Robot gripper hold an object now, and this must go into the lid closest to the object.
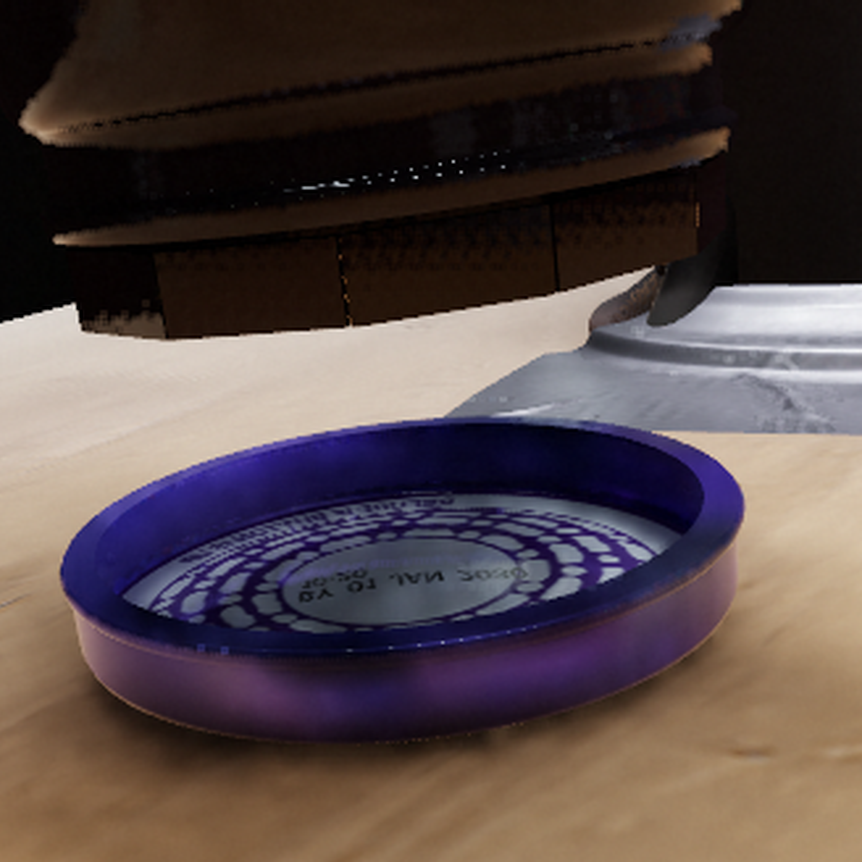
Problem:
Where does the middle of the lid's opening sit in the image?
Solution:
[392, 511]

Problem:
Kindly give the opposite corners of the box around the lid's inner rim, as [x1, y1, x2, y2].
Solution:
[95, 428, 702, 632]

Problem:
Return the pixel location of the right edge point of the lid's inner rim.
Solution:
[698, 475]

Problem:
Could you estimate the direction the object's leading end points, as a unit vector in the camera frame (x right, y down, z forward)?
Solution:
[0.14, 0.93, 0.34]

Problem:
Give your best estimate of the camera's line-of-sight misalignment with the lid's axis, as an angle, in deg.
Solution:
72.0°

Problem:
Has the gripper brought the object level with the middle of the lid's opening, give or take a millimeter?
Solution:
No

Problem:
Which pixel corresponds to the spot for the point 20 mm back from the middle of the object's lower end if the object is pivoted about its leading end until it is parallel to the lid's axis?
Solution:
[368, 49]

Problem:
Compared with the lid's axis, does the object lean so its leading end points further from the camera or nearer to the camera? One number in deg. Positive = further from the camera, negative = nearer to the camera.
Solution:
-0.1

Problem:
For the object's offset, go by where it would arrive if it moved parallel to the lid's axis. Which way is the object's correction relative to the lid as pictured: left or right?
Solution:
Left
